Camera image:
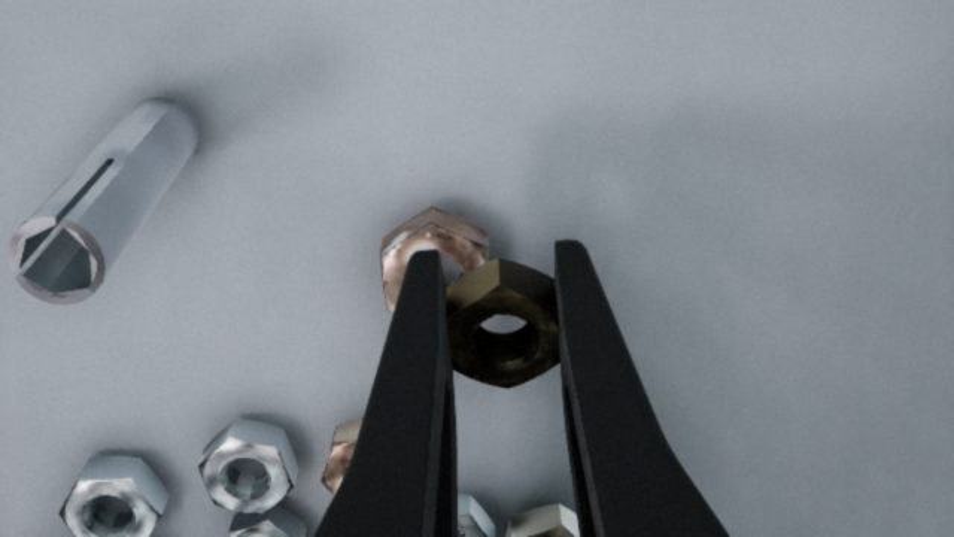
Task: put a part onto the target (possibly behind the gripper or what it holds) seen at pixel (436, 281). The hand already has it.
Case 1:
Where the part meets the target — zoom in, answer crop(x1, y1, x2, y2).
crop(300, 90, 650, 440)
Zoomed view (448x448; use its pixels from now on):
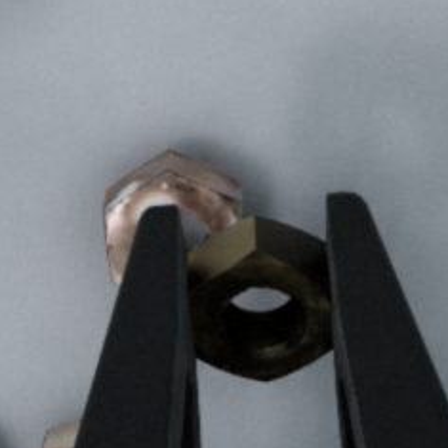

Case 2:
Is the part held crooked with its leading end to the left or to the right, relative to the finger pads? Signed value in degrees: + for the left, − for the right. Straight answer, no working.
0

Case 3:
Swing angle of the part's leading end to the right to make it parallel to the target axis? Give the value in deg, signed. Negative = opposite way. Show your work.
Leading end at (259, 278)
10 mm back along its center line: (262, 341)
If it were straight, that would be at (262, 324)
The difference has a component of 0.8 px to the right
At about 10.35 px/mm, that's 0.8 / 10.35 = 0.1 mm
Its rear end leans asin(0.1 / 10) = 1° that way, so its leading end points to the left
Final answer: 1

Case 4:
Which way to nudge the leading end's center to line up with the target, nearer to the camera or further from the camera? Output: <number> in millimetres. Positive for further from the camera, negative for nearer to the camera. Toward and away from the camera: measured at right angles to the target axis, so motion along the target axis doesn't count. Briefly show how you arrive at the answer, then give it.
Leading end at (259, 278), target at (175, 245)
Gap along the axis ≈ 18.2 mm
Pushed straight on, it lands at (254, 207)
Its miss has a component of 37.1 px nearer to the camera
Scale that way ≈ 7.97 px/mm
Offset = 37.1 / 7.97 = 4.7 mm
Final answer: 4.7

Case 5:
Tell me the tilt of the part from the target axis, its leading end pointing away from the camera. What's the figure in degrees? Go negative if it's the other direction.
-12

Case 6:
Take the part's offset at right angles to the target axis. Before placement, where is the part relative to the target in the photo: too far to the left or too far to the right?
It's too far to the right.

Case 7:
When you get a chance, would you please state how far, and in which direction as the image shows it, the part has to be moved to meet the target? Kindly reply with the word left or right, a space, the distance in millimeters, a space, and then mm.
left 9.1 mm
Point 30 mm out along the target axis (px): (167, 375)
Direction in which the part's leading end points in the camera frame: [-0.01, -0.58, 0.81]
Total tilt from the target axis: 12°
